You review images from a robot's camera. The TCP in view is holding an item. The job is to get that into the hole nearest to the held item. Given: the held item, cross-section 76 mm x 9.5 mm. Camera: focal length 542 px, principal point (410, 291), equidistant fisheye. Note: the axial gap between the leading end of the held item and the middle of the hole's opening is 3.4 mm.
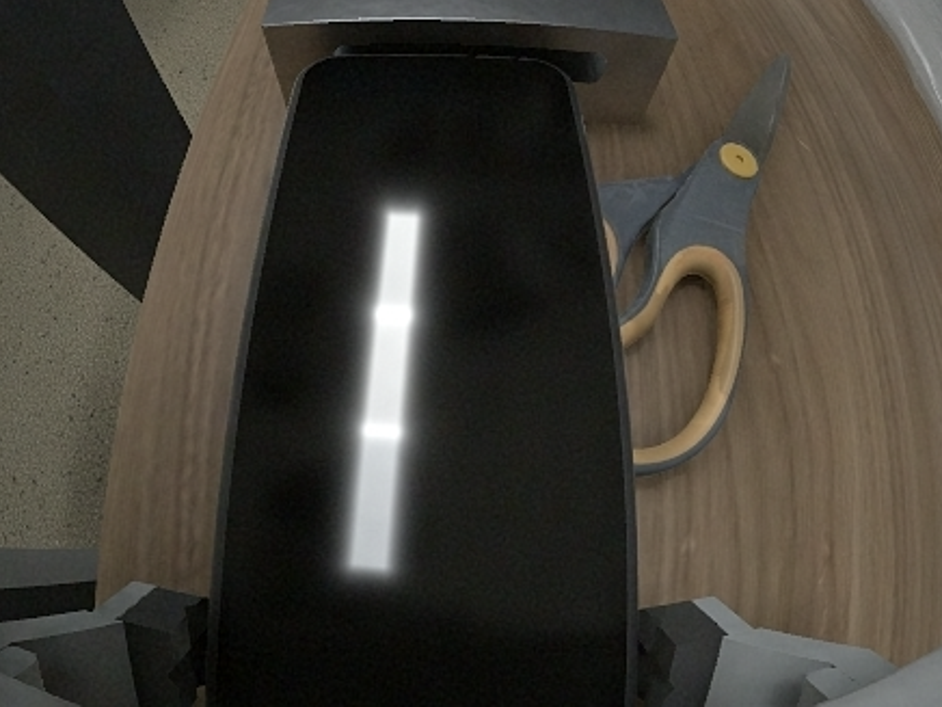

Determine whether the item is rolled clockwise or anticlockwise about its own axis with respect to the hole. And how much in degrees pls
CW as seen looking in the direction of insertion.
0°
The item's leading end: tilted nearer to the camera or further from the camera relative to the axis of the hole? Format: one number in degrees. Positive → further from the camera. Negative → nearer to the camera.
4
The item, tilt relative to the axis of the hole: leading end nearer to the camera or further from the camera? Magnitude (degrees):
Further, 4°
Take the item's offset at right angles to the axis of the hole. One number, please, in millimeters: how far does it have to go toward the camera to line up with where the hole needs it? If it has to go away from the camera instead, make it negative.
-2.8 mm
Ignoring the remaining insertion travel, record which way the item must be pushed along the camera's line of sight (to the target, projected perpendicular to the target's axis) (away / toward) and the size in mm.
Away, 2.8 mm
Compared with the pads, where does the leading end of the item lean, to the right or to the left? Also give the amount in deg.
0°
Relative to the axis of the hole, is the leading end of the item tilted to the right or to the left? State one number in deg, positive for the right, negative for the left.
0
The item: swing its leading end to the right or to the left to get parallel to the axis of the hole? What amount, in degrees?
0°
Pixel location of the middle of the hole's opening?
(471, 61)
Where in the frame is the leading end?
(435, 62)
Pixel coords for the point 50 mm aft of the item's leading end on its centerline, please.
(433, 204)
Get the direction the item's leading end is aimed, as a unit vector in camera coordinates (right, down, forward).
[0.03, -0.89, 0.45]
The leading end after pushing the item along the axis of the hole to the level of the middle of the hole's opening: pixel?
(435, 54)
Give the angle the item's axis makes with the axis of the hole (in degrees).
4°
